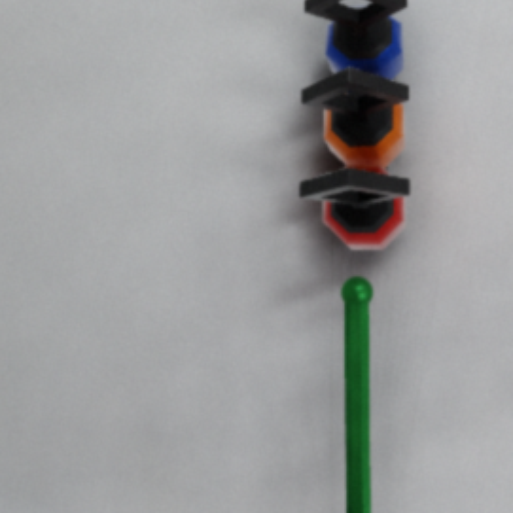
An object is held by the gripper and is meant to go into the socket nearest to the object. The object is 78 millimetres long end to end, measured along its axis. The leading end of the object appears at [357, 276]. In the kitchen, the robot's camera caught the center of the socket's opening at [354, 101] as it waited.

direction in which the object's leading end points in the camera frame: [-0.01, -1.00, 0.02]
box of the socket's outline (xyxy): [321, 90, 388, 112]
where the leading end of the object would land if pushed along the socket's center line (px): [356, 95]
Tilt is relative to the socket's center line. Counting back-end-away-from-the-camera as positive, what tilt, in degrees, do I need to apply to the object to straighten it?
3.1 degrees
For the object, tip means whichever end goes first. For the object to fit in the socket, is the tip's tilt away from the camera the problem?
Yes
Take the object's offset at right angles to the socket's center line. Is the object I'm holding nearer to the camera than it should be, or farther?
It's nearer than it should be.
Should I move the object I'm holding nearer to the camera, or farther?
I should move it farther.
